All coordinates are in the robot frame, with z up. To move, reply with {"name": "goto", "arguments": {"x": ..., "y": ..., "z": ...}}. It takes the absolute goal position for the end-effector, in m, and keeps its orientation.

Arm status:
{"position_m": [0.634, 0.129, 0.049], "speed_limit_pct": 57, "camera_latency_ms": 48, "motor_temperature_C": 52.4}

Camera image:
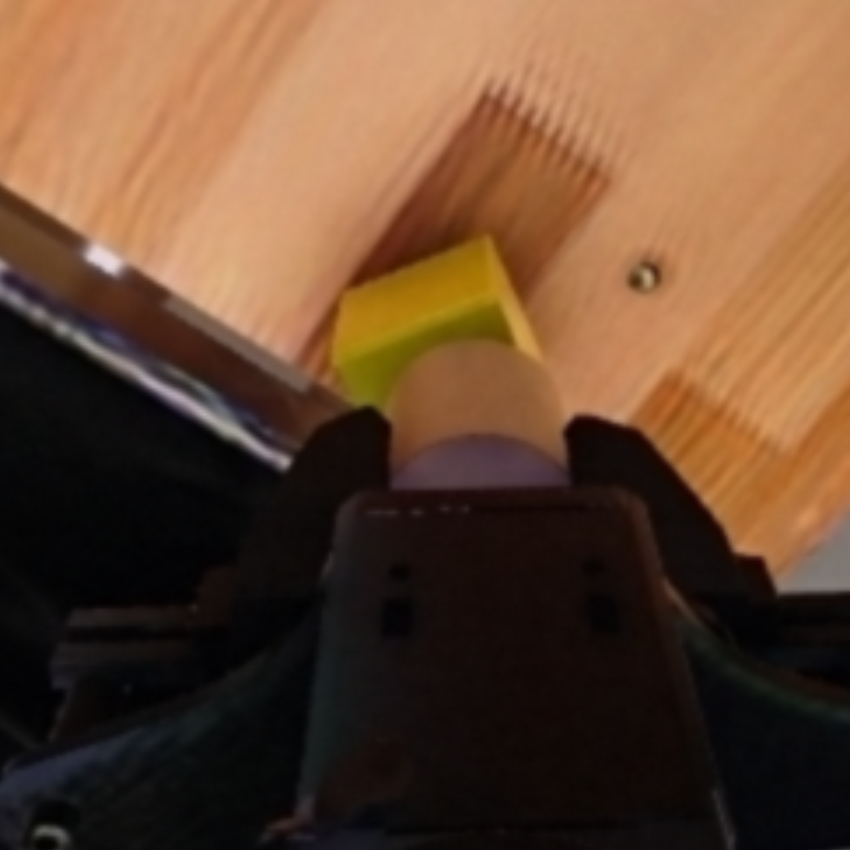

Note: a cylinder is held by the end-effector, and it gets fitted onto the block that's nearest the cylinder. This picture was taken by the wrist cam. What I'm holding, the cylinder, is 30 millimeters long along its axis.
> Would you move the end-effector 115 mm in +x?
{"name": "goto", "arguments": {"x": 0.749, "y": 0.129, "z": 0.049}}
